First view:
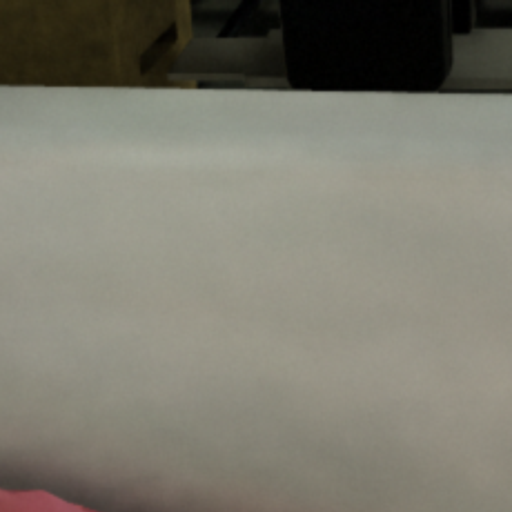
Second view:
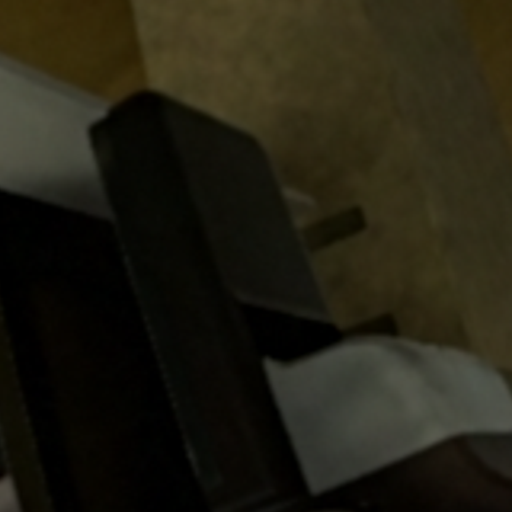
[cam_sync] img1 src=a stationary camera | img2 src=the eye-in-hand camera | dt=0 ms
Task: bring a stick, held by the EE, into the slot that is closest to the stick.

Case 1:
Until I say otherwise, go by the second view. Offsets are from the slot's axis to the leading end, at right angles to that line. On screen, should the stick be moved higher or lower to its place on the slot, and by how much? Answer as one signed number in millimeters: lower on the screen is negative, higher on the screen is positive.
-0.7 mm

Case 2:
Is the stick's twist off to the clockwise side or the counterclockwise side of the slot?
counterclockwise

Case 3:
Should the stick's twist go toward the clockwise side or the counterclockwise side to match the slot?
clockwise

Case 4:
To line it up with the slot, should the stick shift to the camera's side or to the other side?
the camera's side

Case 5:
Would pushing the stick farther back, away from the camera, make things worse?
Yes
